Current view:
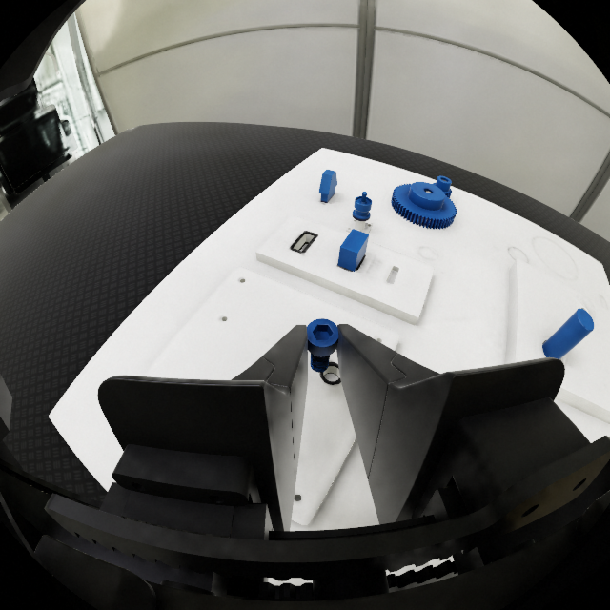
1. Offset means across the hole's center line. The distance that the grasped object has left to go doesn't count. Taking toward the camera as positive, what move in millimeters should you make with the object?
-3.6 mm
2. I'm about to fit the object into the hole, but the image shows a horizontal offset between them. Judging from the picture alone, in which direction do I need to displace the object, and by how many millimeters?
Right, 6.7 mm.
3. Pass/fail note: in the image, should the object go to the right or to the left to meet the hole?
To the right
